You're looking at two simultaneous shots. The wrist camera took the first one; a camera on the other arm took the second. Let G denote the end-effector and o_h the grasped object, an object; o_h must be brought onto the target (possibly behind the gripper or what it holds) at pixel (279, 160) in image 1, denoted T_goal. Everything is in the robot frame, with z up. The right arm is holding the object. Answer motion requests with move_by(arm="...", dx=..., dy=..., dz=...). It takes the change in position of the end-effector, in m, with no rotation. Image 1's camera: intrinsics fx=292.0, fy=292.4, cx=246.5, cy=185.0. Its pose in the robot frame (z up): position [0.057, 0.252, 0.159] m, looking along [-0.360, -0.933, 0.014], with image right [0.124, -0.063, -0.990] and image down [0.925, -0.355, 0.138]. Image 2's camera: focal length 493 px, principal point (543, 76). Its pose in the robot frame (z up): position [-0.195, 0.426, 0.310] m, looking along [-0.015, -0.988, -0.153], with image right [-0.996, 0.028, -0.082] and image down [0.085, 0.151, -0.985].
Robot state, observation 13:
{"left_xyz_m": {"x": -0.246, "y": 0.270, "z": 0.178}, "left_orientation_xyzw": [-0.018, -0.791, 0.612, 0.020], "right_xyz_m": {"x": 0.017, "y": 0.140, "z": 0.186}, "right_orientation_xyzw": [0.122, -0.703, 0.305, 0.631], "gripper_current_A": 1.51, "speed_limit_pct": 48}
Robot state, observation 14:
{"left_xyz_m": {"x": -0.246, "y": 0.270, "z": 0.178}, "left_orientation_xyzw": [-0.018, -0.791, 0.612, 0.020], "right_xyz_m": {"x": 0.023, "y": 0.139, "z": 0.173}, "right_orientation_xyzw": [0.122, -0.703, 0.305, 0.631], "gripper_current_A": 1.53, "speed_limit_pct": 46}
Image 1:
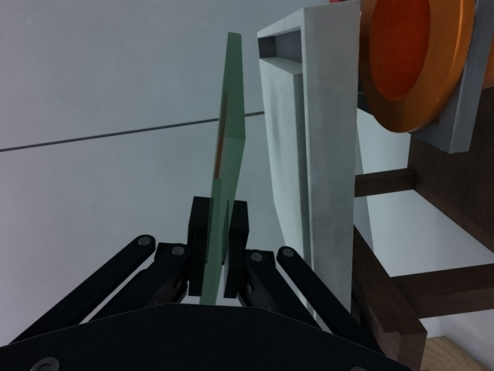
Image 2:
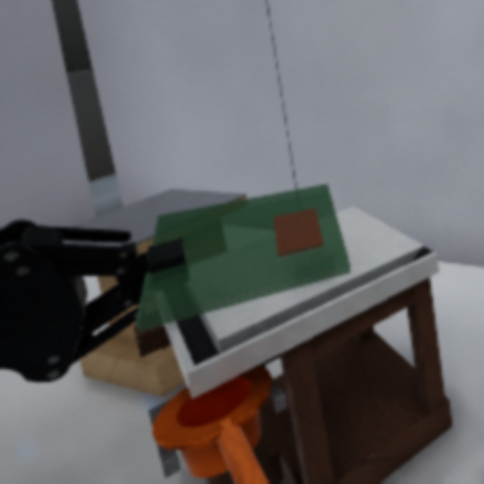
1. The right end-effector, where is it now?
{"x": 0.023, "y": 0.139, "z": 0.173}
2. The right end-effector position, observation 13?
{"x": 0.017, "y": 0.140, "z": 0.186}
